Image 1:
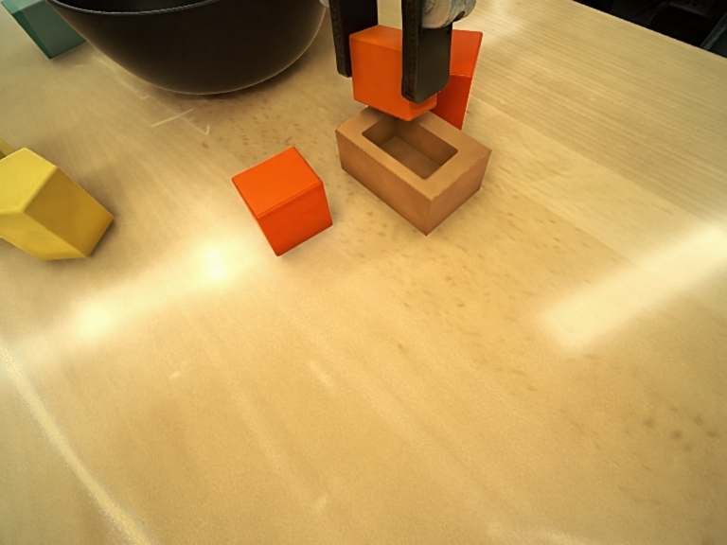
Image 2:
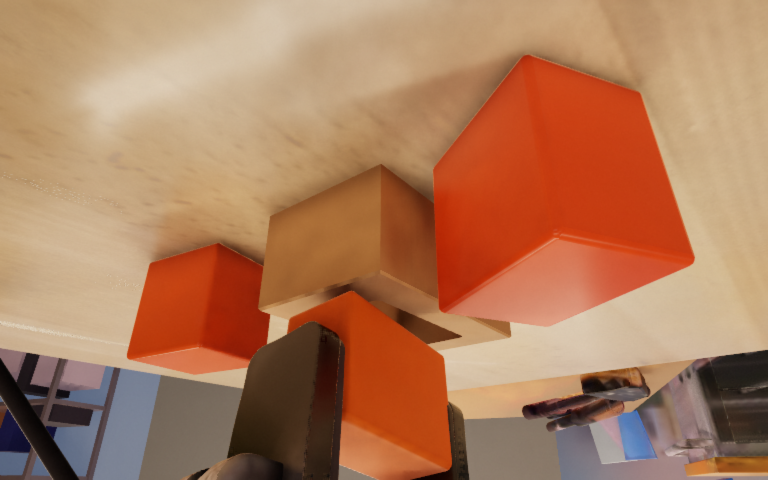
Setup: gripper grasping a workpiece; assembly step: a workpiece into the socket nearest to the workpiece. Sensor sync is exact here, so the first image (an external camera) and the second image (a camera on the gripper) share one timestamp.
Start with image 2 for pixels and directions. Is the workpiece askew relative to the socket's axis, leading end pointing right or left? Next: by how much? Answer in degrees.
Right, 1°
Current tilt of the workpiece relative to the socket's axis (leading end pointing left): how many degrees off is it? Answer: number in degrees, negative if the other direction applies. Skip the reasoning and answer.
-1
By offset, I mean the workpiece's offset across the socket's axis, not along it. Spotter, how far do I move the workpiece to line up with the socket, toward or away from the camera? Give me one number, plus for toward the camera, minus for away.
-17.8 mm
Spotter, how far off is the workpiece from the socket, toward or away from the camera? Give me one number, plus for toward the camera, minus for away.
+17.8 mm
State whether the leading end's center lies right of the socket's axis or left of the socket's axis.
Left
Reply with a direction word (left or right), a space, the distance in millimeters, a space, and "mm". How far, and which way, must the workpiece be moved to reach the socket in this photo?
right 5.1 mm
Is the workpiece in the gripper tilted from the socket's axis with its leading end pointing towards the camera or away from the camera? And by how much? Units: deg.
Away, 15°
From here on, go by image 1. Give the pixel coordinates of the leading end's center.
[393, 103]
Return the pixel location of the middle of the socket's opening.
[408, 142]
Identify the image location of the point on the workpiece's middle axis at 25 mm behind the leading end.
[391, 43]
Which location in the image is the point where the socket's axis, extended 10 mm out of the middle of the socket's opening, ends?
[409, 125]
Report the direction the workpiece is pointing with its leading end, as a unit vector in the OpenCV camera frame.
[0.10, 0.67, 0.74]
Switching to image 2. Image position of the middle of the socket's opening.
[391, 328]
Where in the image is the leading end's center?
[371, 337]
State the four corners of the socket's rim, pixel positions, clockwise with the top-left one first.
[308, 317], [377, 299], [464, 337], [401, 349]
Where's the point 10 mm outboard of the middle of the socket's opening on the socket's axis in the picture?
[391, 363]
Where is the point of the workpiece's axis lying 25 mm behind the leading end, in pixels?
[368, 443]
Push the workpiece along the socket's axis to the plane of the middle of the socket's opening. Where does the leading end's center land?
[372, 307]
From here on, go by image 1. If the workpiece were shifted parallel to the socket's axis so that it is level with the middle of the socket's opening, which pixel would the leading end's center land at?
[393, 117]
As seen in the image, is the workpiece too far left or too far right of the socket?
Too far left
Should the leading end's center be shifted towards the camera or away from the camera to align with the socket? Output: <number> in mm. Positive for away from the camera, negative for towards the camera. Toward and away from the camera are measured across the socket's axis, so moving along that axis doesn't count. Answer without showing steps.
-17.0
